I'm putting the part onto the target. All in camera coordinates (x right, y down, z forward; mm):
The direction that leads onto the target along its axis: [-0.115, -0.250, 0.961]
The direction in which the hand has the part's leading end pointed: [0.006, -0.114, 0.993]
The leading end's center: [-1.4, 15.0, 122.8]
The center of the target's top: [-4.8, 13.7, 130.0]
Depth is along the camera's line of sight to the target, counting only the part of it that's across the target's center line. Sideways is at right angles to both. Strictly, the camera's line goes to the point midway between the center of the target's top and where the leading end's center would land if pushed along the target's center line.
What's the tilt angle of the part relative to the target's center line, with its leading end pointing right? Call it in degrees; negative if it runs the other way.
5
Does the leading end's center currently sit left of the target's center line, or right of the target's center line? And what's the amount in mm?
right, 2.6 mm
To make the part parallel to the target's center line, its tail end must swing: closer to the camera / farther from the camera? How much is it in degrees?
farther, 9°
